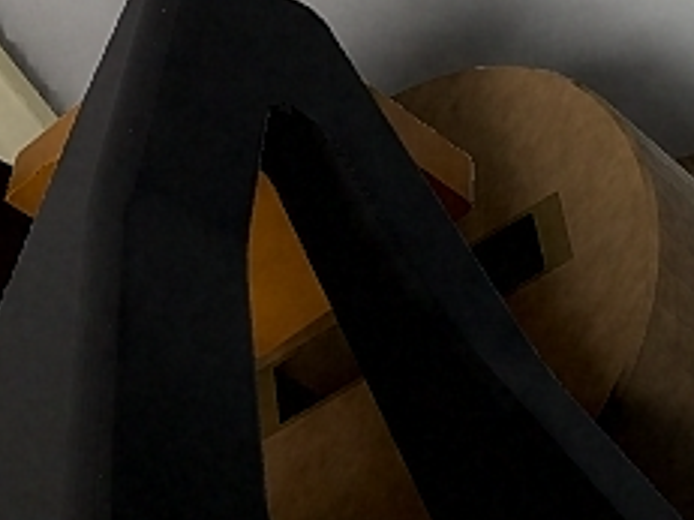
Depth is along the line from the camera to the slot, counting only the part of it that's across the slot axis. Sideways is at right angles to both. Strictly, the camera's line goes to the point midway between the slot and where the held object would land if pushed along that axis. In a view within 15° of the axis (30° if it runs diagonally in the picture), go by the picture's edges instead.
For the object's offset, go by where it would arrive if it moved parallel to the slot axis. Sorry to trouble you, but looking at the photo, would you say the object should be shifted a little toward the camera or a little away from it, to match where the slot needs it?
toward
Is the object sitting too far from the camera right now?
Yes
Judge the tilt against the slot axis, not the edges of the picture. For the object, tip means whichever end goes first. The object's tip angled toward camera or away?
toward
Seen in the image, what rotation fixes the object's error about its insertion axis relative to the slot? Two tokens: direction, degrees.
anticlockwise 4
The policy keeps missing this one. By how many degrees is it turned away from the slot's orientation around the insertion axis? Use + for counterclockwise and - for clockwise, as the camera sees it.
-4°
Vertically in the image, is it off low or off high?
High
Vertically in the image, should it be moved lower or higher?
Lower
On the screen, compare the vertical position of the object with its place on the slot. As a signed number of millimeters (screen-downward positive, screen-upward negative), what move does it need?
+2 mm
